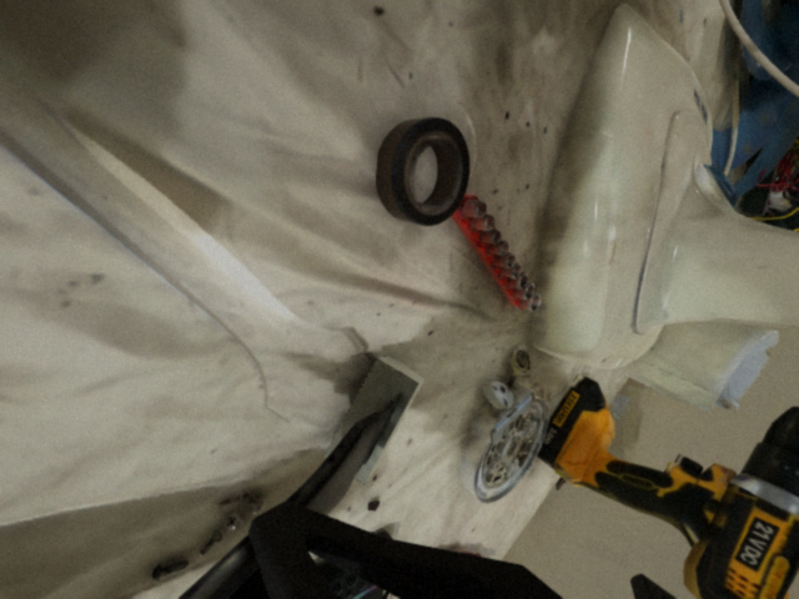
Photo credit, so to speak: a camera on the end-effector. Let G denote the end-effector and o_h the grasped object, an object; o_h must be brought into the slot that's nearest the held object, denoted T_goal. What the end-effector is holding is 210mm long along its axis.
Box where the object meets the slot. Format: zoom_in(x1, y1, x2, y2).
zoom_in(150, 269, 480, 599)
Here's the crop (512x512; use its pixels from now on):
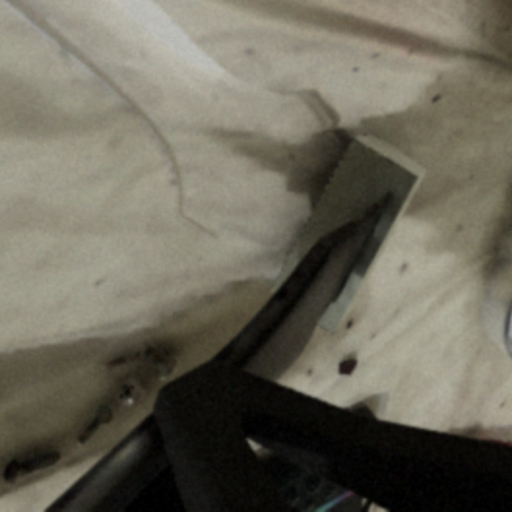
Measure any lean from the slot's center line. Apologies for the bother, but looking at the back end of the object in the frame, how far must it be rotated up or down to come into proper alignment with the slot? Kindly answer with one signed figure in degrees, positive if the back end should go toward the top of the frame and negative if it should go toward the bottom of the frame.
+8°
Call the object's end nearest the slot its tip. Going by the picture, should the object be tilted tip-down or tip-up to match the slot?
tip-down
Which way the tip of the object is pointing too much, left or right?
It points too much to the right.
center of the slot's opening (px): (359, 245)
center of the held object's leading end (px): (355, 251)
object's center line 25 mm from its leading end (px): (323, 282)
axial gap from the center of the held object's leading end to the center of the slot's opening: 8.0 mm
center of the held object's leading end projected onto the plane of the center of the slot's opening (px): (361, 246)
